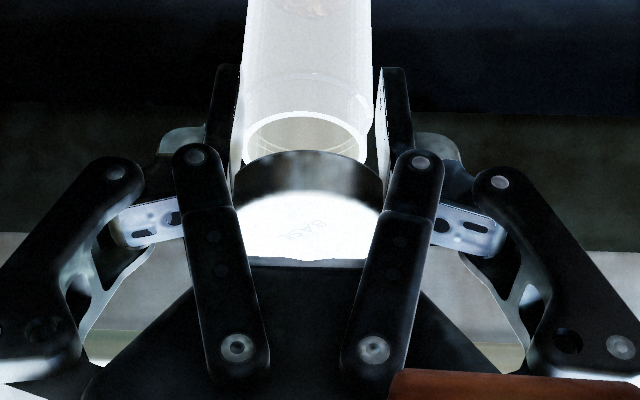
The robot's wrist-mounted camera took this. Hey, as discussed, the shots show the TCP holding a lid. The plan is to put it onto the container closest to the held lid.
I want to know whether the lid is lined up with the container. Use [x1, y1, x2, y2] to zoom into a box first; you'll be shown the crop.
[160, 50, 450, 340]
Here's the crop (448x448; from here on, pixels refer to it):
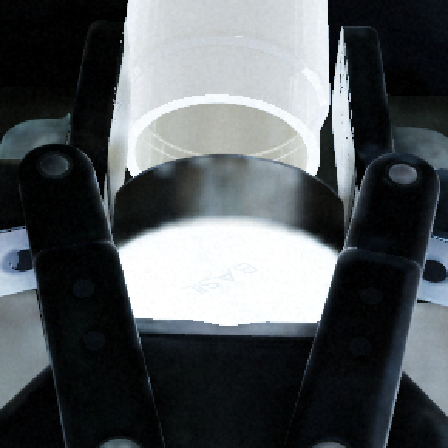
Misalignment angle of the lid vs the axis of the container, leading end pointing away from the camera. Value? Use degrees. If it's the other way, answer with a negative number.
-2
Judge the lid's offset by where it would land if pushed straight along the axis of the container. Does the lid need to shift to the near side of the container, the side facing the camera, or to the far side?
far
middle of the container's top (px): (221, 158)
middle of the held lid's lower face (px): (228, 222)
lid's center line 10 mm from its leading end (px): (226, 270)
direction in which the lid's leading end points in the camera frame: [0.02, -0.86, 0.52]
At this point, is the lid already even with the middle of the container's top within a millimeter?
no
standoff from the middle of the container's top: 1.79 cm
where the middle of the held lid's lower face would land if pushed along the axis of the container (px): (231, 144)
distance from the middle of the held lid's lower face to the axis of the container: 0.50 cm
